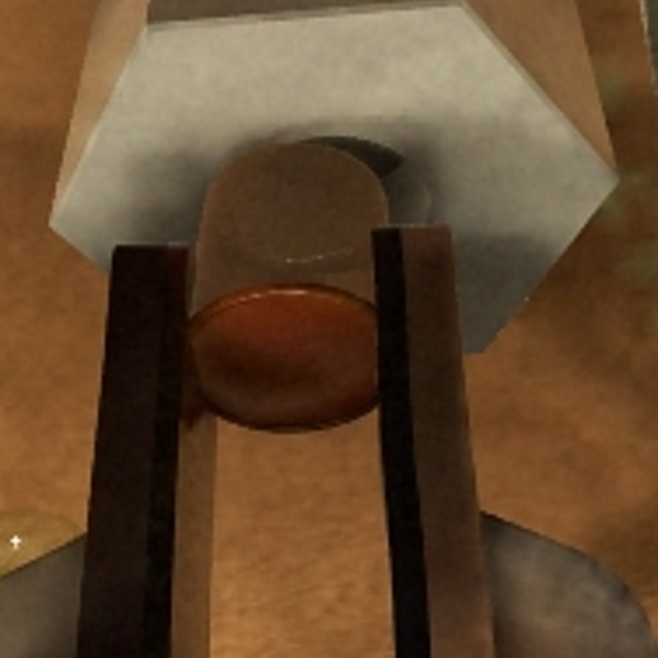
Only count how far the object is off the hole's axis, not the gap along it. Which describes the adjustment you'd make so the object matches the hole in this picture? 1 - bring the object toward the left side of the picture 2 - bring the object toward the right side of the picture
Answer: 2
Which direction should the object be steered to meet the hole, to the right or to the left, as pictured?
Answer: It should be steered to the right.
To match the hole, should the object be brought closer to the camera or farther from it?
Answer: Farther
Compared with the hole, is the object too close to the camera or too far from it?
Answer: Too close
